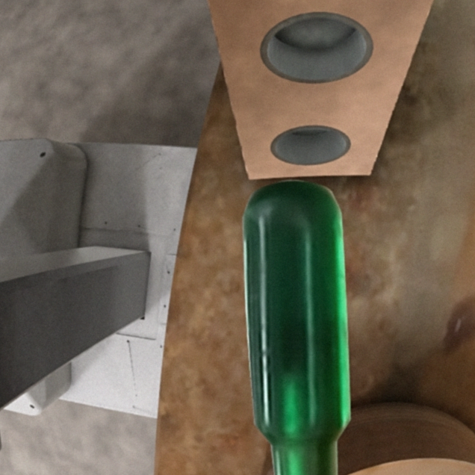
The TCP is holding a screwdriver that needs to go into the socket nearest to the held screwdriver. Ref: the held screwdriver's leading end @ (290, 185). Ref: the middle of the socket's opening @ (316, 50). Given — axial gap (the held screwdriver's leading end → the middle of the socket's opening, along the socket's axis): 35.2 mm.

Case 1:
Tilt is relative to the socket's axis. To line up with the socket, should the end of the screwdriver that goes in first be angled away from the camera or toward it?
away
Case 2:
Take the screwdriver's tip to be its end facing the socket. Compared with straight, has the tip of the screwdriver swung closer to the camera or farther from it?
closer
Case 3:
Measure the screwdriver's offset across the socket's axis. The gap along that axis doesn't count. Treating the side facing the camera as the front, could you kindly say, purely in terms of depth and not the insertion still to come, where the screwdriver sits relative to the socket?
Behind it
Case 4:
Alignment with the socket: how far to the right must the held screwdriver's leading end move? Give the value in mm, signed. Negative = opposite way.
8.6
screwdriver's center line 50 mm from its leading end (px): (299, 390)
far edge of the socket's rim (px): (317, 79)
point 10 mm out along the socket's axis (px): (319, 77)
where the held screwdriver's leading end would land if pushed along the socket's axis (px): (285, 78)
